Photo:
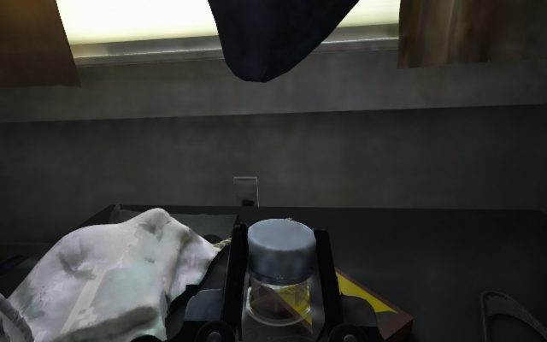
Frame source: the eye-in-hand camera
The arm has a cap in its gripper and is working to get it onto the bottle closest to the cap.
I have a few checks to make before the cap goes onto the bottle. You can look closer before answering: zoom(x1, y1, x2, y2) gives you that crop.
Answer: zoom(220, 210, 320, 310)
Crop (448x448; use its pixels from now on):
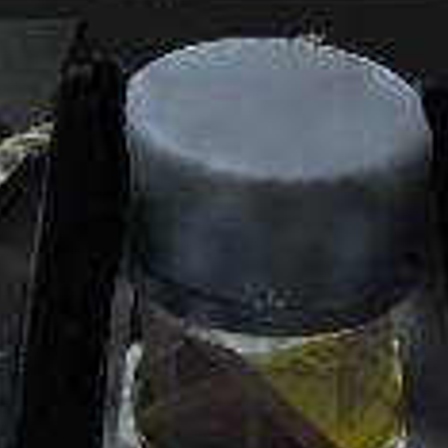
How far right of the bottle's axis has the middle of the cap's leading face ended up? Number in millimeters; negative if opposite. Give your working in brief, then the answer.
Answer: Lower end at (266, 240), bottle at (263, 270)
Gap along the axis ≈ 2.1 mm
Pushed straight on, it lands at (267, 260)
Its miss has a component of 4.4 px right
Scale that way ≈ 10.95 px/mm
Offset = 4.4 / 10.95 = 0.4 mm
Answer: 0.4
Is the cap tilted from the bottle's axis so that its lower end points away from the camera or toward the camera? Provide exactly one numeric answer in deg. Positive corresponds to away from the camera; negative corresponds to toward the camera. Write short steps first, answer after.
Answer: Lower end at (266, 240)
10 mm back along its center line: (273, 142)
If it were straight, that would be at (262, 144)
The difference has a component of 1.2 px away from the camera
At about 5.81 px/mm, that's 1.2 / 5.81 = 0.2 mm
Its top leans asin(0.2 / 10) = 1° that way, so its lower end points toward the camera
Answer: -1
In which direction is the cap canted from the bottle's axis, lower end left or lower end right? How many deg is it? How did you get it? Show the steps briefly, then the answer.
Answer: Lower end at (266, 240)
10 mm back along its center line: (273, 142)
If it were straight, that would be at (262, 144)
The difference has a component of 11.3 px right
At about 11.2 px/mm, that's 11.3 / 11.2 = 1.0 mm
Its top leans asin(1.0 / 10) = 6° that way, so its lower end points left
Answer: left, 6°
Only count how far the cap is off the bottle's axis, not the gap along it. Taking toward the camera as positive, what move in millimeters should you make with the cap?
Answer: 1.5 mm
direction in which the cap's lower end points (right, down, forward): [-0.06, 0.96, 0.28]
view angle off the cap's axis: 57°
